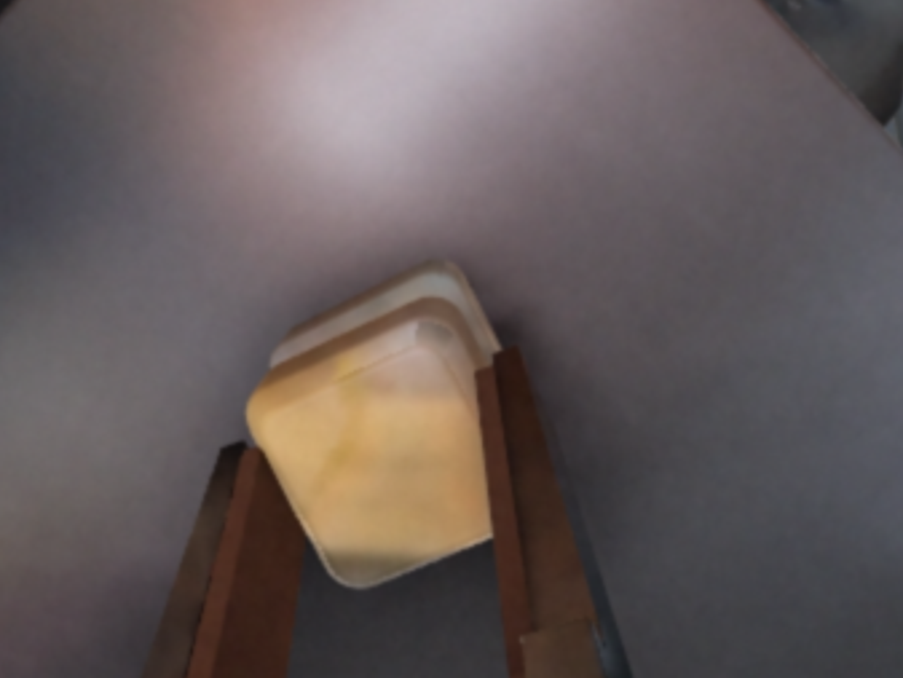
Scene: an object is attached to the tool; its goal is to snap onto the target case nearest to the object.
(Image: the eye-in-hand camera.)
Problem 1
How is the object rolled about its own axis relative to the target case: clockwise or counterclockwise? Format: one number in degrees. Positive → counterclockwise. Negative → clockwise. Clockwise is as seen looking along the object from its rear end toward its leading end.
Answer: -0.3
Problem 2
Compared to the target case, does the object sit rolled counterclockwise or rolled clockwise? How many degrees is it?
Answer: Clockwise, 0.3°
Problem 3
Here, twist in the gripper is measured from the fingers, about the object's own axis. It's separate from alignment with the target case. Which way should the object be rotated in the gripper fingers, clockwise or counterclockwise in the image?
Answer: Clockwise
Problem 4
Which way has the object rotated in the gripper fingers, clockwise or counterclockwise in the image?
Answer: Counterclockwise
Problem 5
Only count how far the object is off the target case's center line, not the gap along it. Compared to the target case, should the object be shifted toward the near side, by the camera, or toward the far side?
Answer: Toward the near side, 1.7 mm.
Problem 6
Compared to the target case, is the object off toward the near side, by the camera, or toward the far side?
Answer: Toward the far side, 1.7 mm.
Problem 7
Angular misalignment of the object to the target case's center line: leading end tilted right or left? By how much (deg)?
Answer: Right, 0.5°
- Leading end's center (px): (399, 426)
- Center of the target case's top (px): (399, 412)
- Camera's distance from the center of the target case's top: 13.7 cm
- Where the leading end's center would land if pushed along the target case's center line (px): (399, 423)
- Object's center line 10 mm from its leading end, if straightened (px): (392, 455)
